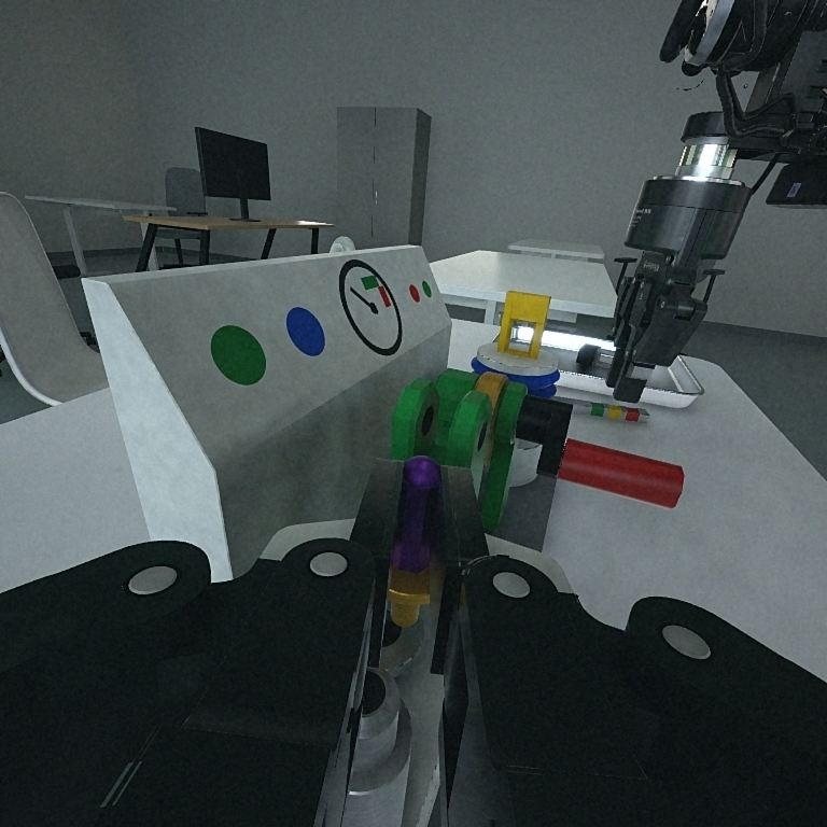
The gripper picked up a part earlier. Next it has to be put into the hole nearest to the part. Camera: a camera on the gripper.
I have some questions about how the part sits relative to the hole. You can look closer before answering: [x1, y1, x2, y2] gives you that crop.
[350, 530, 490, 670]
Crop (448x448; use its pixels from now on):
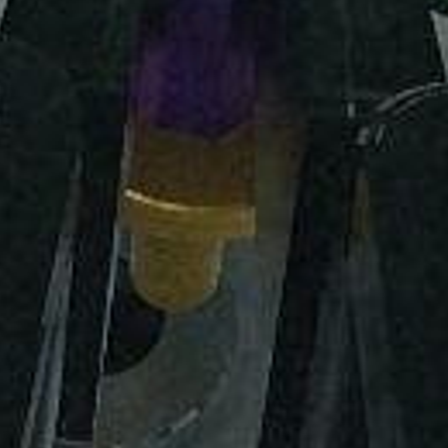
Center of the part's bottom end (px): [171, 288]
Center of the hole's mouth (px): [98, 312]
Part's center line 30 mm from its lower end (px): [199, 61]
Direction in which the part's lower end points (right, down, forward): [-0.08, 0.86, 0.51]
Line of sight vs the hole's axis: 36°
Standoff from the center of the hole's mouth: 4.3 mm
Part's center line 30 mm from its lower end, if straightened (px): [195, 40]
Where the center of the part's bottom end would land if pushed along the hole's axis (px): [168, 319]
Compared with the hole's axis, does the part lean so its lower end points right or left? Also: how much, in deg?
Left, 1°
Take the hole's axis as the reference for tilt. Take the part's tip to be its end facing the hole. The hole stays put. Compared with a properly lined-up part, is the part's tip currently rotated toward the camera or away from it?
The tip is rotated 4° away from the camera.
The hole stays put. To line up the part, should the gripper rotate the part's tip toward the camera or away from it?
Rotate the tip 4° toward the camera.
